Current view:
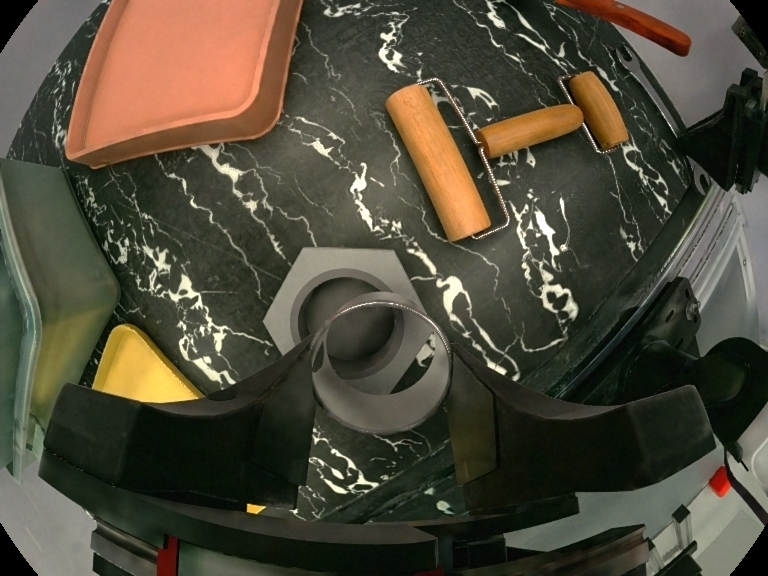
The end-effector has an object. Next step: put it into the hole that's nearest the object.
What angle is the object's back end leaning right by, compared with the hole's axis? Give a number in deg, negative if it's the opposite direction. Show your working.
Leading end at (380, 346)
30 mm back along its center line: (380, 369)
If it were straight, that would be at (379, 369)
The difference has a component of 0.3 px right
At about 2.38 px/mm, that's 0.3 / 2.38 = 0.1 mm
Its back end leans asin(0.1 / 30) = 0° that way
So: 0
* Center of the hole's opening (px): (345, 326)
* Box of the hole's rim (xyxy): [297, 277, 395, 372]
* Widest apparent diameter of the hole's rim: 99 px
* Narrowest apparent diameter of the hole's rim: 94 px
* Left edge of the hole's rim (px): (298, 314)
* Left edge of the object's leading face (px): (326, 333)
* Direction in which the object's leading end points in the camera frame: [-0.01, -0.14, 0.99]
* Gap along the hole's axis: 26.5 mm
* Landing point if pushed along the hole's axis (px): (381, 332)
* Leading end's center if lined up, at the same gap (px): (339, 340)
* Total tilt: 0 deg
